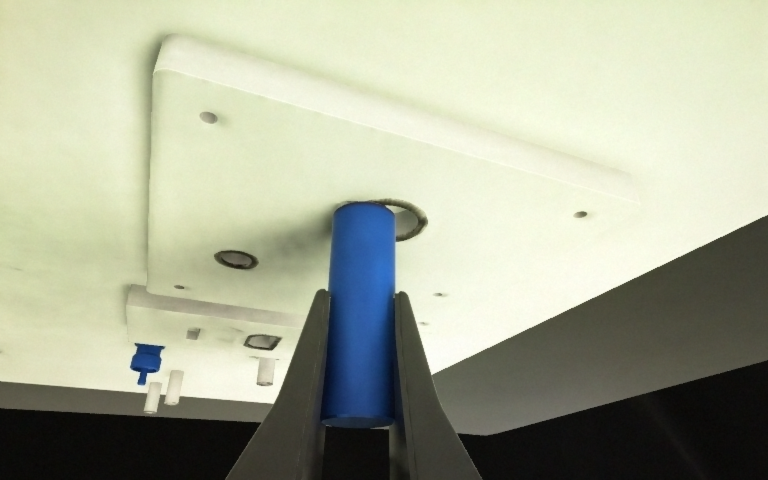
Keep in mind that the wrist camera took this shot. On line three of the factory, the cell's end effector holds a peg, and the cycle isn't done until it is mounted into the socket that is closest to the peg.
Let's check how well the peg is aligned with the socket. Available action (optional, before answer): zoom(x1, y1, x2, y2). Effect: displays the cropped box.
zoom(220, 140, 560, 480)
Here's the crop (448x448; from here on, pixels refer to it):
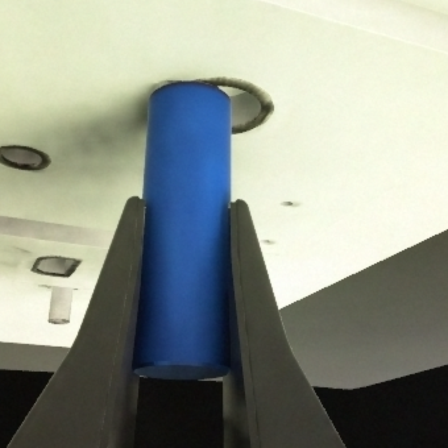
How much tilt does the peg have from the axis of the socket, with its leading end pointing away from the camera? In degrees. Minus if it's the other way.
0
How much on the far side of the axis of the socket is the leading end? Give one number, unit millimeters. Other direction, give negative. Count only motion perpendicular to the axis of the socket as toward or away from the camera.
-4.2
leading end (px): (190,101)
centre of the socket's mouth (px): (217,109)
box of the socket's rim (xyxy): [173, 86, 261, 130]
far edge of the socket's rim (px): (216,130)
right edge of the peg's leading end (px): (231,102)
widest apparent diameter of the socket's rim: 87 px
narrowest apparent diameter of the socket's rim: 44 px
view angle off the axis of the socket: 60°
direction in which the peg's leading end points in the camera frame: [0.01, -0.88, 0.47]
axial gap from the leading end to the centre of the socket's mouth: 0.8 mm
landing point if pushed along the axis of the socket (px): (190,97)
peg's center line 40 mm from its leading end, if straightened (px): (184,313)
